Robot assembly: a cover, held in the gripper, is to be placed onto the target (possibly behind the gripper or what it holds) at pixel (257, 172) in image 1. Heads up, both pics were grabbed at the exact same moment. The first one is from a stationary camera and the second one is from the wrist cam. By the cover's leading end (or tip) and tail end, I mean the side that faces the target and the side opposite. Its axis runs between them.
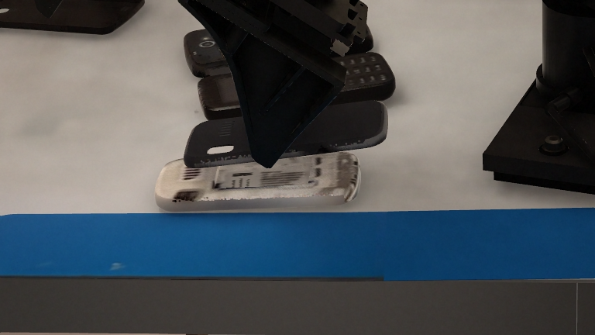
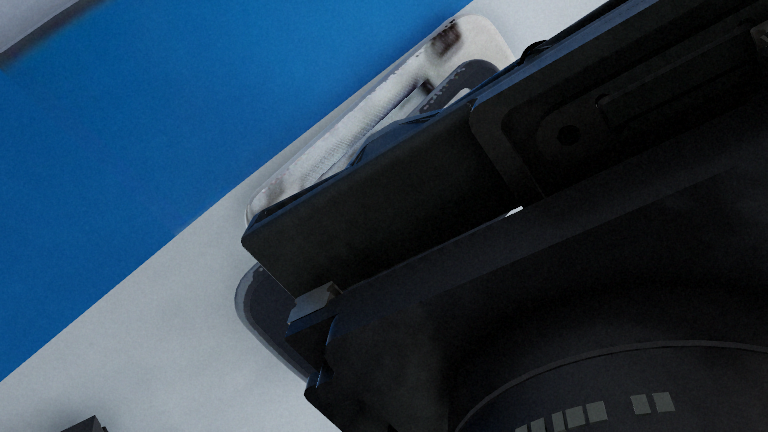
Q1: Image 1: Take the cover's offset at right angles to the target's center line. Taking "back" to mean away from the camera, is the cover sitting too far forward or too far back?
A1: too far back
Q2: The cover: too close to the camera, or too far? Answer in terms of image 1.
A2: Too far
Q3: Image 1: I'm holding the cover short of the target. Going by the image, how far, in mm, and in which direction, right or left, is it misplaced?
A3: 19.4 mm, right
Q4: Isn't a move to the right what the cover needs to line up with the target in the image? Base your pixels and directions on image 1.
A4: No
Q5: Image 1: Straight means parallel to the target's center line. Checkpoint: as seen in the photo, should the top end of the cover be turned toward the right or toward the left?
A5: right
